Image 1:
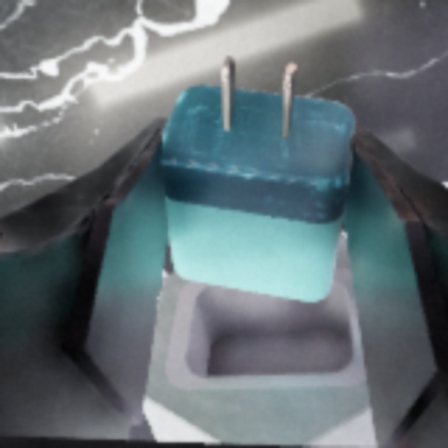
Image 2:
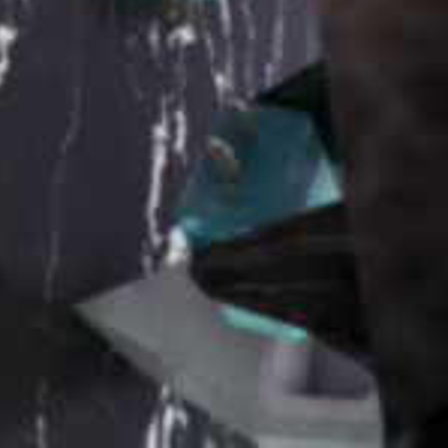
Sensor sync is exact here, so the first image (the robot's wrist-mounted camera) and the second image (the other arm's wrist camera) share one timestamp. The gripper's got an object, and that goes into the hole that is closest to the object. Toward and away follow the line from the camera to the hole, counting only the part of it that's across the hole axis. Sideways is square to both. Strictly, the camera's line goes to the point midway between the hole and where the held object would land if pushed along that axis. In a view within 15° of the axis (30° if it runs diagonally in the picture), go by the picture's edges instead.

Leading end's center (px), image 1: (256, 254)
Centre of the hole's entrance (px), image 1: (269, 324)
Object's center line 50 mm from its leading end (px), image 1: (258, 108)
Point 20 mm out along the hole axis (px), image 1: (259, 276)
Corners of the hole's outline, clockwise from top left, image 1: (197, 284), (346, 277), (355, 372), (182, 377)
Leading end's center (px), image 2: (288, 271)
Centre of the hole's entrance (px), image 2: (331, 314)
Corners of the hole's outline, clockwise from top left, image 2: (291, 238), (390, 238), (377, 401), (270, 394)
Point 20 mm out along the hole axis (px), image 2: (304, 281)
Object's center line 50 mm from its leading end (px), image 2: (237, 150)
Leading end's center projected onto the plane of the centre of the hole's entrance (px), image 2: (323, 314)
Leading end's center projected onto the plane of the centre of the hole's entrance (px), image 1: (269, 317)
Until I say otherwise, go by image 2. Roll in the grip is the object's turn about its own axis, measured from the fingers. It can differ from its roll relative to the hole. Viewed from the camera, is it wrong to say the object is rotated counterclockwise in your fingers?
Yes
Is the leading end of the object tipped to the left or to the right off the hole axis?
Left
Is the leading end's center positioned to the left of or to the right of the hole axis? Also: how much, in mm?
Left, 1.6 mm
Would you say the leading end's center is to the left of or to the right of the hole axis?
Left
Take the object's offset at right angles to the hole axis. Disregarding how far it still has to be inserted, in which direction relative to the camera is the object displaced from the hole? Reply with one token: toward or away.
away
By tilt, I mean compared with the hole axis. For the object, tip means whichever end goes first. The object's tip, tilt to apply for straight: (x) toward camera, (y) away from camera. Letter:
y
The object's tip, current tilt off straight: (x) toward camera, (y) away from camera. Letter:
x
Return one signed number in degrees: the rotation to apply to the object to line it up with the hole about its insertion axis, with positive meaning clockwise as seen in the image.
-8.6
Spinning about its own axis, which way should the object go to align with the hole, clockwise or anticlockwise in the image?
It should go anticlockwise.
